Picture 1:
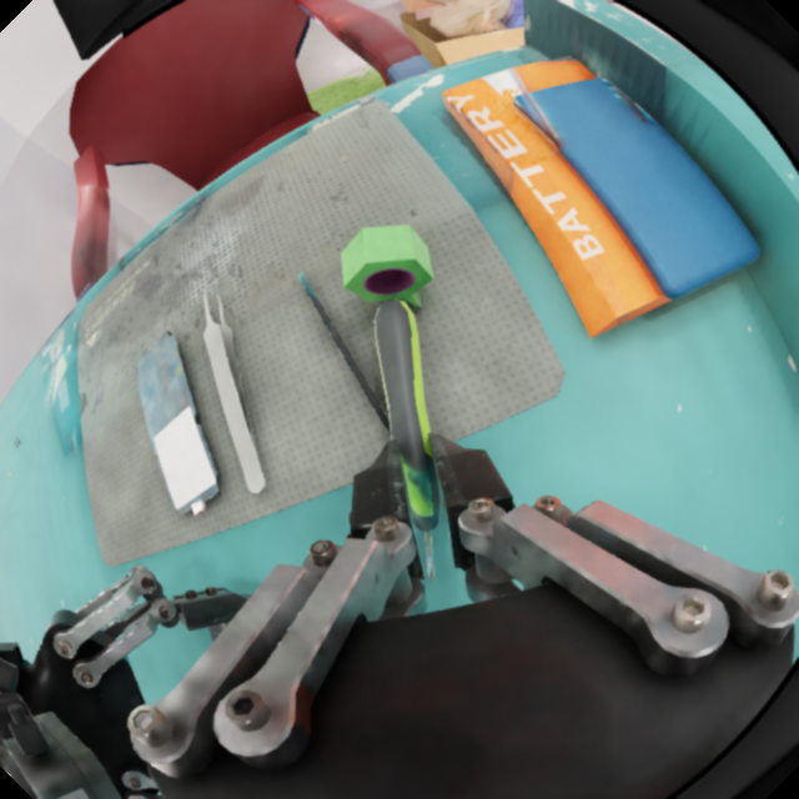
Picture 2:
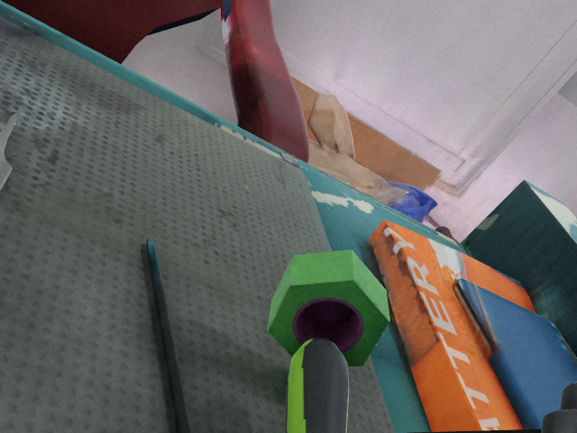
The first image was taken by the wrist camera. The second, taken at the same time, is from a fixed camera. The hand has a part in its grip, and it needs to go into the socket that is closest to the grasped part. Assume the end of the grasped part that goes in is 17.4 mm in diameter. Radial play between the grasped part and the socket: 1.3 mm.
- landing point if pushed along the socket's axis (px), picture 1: [389, 286]
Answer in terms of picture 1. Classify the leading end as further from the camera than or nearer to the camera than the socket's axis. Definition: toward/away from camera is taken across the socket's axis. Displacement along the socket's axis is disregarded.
further
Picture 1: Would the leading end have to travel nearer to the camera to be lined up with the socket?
yes
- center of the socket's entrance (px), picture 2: [328, 327]
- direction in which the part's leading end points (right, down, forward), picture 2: [0.06, -0.47, 0.88]
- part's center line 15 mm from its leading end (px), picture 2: [318, 386]
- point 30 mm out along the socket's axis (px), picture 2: [327, 395]
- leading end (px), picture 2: [319, 351]
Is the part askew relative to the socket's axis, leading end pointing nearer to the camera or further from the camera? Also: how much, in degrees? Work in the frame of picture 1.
0°
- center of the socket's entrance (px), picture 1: [389, 282]
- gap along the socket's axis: 9.1 mm
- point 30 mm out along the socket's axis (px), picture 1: [398, 347]
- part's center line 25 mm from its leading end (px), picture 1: [400, 359]
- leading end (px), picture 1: [392, 304]
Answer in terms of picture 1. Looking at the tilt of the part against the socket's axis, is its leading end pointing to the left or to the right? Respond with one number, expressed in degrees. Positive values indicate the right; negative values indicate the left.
0
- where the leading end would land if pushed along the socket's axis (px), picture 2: [319, 332]
